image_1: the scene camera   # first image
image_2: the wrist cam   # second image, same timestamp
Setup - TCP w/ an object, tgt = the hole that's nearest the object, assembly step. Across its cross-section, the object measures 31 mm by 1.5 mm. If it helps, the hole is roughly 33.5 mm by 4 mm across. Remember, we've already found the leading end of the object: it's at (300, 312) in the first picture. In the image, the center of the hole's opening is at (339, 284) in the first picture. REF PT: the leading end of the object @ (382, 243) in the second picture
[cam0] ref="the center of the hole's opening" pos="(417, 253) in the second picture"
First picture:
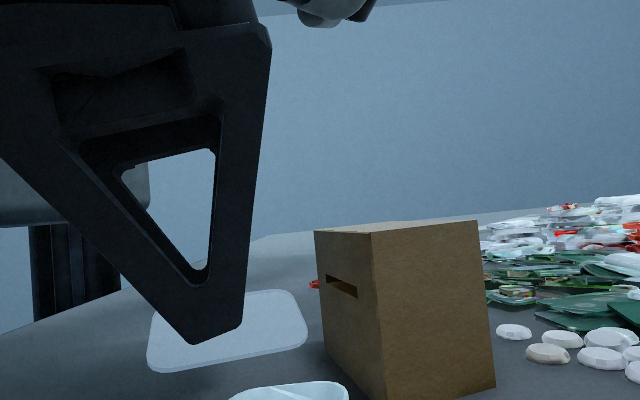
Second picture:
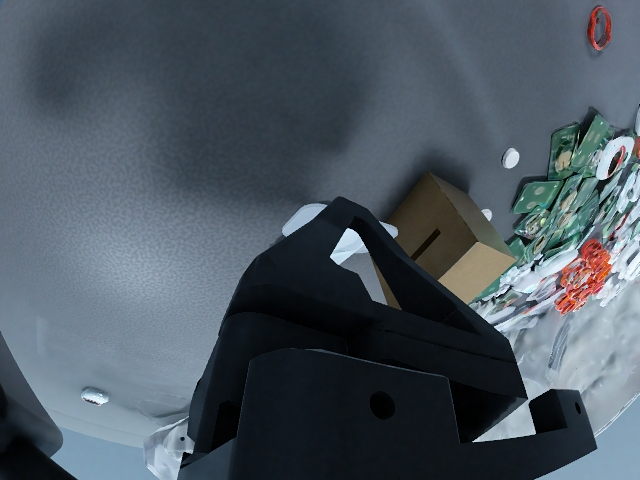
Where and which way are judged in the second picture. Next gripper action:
Roll the object 23° anticlockwise, as seen from its rear end. Move the object 8 mm toward the viewer. Then push it straight in.
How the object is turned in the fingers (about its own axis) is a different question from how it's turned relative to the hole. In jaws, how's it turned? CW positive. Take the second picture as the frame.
+22°
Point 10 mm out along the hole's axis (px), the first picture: (313, 288)
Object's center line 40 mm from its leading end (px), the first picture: (174, 332)
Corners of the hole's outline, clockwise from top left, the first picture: (325, 273), (356, 286), (357, 299), (326, 283)
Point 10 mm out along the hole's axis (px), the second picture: (402, 249)
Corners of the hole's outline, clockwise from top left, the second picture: (437, 227), (440, 233), (398, 278), (395, 272)
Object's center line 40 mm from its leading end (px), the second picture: (306, 223)
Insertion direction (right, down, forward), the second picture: [0.87, 0.24, 0.43]
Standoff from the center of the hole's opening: 17 mm
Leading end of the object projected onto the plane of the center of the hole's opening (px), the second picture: (407, 251)
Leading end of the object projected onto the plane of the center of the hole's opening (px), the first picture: (345, 304)
